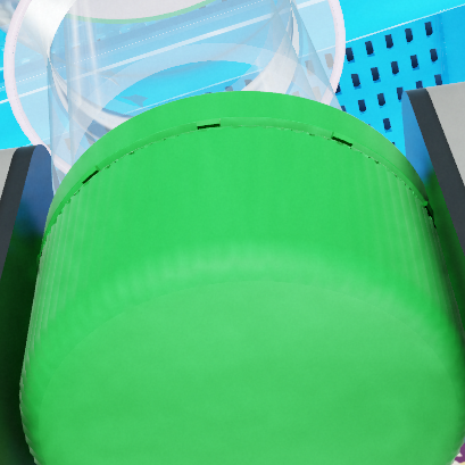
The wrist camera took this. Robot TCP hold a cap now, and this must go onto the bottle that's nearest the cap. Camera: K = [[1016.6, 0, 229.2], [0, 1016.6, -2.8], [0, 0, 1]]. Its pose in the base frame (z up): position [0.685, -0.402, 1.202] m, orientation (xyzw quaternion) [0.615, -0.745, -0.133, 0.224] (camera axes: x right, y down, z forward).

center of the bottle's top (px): (205, 171)
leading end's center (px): (240, 250)
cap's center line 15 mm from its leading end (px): (247, 411)
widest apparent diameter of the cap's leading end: 390 px
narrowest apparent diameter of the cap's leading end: 294 px
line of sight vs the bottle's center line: 39.1°
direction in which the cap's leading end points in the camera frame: [-0.02, -0.49, 0.87]
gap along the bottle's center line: 6.4 mm
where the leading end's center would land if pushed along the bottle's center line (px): (226, 198)
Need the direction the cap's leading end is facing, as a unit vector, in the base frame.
[-0.02, -0.15, -0.99]
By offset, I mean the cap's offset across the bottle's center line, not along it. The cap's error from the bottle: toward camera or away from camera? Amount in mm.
Away from camera, 3.3 mm.
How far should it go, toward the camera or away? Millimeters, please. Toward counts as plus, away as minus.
+3.3 mm
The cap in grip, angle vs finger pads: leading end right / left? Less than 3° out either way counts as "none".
none
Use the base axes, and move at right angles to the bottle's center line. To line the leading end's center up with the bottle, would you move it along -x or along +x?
+x
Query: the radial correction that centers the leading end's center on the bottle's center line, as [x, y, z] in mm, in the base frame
[3.3, 1.3, 0.0]
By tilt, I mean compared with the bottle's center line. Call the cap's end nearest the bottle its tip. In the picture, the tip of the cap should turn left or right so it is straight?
left
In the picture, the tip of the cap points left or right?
right
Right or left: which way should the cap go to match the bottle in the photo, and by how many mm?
Left, 1.2 mm
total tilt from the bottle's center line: 8.5°
